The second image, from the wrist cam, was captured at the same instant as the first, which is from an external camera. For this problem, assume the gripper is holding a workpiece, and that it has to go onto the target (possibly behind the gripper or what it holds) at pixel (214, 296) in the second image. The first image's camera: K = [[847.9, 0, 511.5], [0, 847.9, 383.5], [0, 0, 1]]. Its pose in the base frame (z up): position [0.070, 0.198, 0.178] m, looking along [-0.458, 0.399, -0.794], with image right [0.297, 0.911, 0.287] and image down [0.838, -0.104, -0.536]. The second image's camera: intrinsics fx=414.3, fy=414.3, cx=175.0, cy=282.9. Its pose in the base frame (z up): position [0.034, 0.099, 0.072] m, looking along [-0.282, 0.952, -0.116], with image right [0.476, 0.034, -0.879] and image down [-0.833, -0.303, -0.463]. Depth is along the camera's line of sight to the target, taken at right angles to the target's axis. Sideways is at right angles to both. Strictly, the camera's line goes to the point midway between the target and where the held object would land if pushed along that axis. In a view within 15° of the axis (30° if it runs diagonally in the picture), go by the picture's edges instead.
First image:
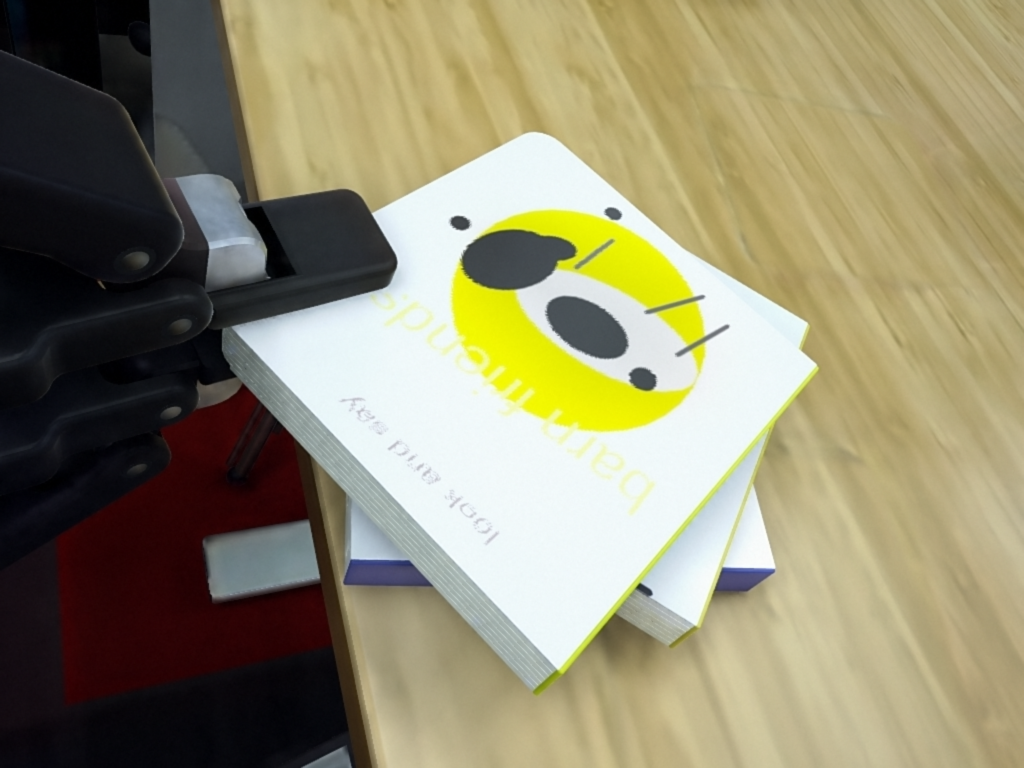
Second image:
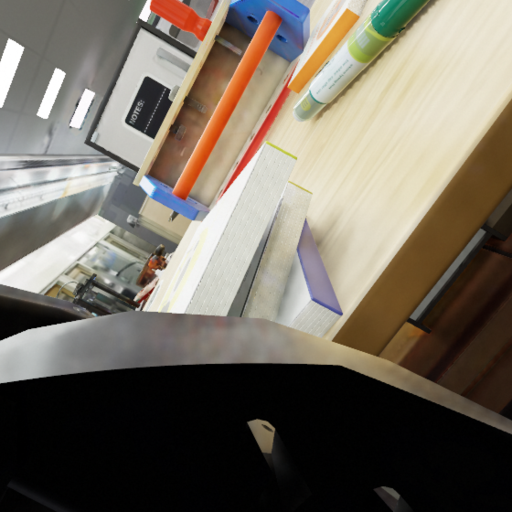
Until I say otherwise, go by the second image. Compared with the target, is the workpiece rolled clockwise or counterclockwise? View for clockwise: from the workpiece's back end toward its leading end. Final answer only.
clockwise
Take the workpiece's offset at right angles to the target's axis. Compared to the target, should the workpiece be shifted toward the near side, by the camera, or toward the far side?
Toward the far side, 26.9 mm.
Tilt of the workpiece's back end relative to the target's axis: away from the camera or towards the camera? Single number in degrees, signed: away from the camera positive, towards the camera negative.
1
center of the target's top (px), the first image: [601, 354]
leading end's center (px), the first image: [527, 378]
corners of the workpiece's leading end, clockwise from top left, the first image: [196, 352], [522, 169], [788, 398], [534, 698]
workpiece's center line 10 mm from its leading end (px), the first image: [542, 351]
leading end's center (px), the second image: [211, 290]
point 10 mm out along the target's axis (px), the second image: [197, 287]
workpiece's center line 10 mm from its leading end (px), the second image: [191, 280]
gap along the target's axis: 8.3 mm
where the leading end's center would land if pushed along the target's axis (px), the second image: [227, 299]
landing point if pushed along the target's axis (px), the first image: [516, 398]
